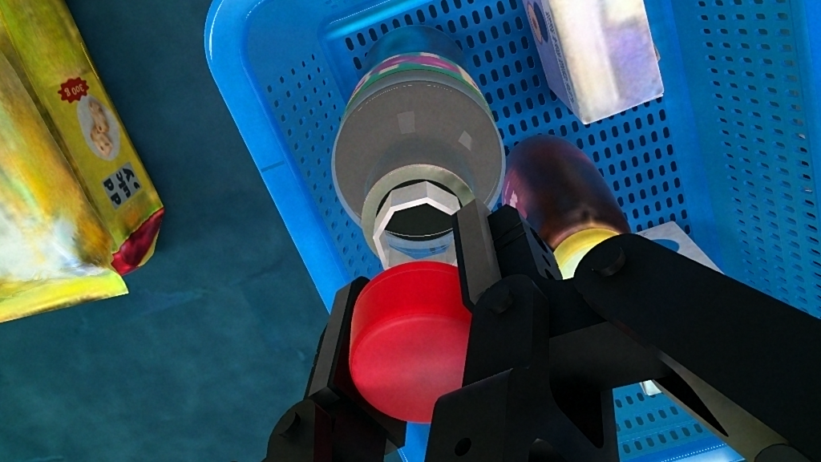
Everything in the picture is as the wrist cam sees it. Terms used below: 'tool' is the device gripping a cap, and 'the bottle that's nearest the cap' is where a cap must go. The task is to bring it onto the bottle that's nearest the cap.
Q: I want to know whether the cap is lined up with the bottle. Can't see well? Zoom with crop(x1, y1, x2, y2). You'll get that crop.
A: crop(240, 140, 550, 450)
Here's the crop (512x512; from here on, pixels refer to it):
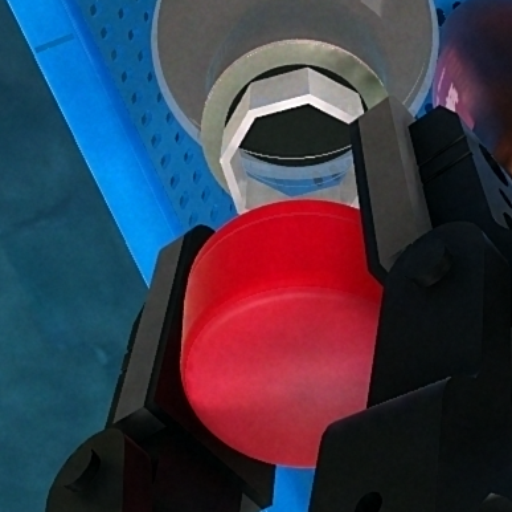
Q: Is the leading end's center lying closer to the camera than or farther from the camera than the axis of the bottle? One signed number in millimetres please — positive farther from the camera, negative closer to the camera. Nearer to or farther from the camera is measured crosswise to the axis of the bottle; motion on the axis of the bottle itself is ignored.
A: 1.5
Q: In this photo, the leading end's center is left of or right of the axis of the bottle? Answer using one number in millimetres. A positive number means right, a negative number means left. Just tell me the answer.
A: 0.3
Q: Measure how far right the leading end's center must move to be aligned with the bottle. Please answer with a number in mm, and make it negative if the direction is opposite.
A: -0.3
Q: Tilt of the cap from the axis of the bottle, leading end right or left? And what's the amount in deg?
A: right, 2.2°
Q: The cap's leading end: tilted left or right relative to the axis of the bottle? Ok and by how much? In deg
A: right, 2.2°
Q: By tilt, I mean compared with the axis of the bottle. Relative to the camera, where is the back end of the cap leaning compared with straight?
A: Away from the camera
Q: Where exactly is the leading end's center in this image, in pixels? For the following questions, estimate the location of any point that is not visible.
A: (307, 298)
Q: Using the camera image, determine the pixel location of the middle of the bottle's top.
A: (299, 168)
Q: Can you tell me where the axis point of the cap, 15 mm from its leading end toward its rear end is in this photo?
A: (305, 380)
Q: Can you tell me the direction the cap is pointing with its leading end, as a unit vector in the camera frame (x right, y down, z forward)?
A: [0.03, -0.51, 0.86]
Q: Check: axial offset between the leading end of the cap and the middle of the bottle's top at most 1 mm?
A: no
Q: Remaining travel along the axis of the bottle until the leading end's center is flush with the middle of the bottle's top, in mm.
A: 35.8 mm
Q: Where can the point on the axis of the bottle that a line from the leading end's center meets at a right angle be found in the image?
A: (304, 288)
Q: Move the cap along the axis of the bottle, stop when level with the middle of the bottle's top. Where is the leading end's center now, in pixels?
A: (301, 177)
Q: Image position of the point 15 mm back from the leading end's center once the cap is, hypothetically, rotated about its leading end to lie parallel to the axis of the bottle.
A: (310, 369)
